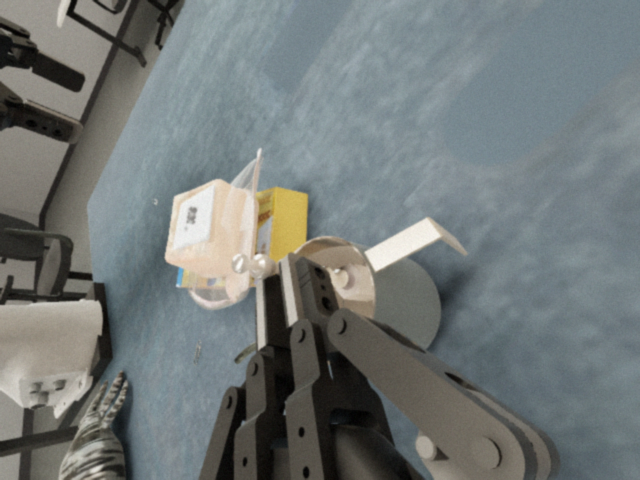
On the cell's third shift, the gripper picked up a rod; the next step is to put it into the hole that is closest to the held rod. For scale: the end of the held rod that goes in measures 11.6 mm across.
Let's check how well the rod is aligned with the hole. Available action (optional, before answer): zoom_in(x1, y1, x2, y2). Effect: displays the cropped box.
zoom_in(310, 240, 410, 340)
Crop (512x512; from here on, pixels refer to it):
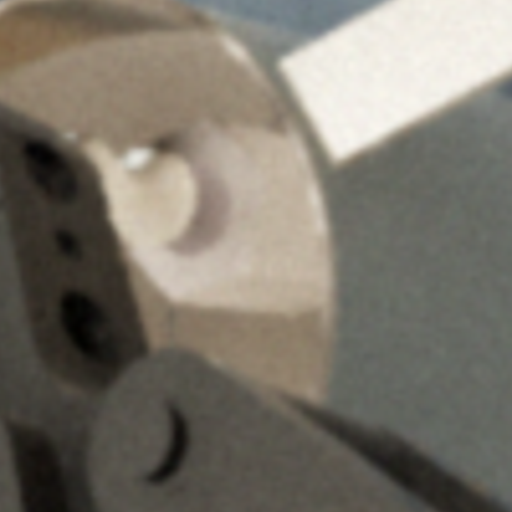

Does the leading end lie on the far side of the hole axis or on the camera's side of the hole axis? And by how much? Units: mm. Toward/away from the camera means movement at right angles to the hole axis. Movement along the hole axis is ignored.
camera's side, 4.1 mm

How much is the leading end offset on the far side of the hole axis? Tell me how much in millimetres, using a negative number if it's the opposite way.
-4.1

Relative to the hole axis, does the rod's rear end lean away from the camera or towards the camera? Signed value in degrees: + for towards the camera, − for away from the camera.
+2

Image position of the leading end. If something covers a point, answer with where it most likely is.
x=159, y=197

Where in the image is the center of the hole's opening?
x=189, y=208

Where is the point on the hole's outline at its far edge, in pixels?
x=151, y=200

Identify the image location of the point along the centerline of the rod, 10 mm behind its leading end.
x=111, y=190

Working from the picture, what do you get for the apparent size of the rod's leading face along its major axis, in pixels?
96 px

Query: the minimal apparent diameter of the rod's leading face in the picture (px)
79 px

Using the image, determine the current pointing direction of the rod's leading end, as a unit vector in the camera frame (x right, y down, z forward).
[0.61, 0.18, 0.77]

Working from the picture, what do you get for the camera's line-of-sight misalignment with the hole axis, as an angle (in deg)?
34°

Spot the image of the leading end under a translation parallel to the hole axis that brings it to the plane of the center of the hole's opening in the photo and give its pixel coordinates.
x=216, y=208

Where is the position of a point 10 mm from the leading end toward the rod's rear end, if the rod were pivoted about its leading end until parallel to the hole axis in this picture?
x=110, y=188
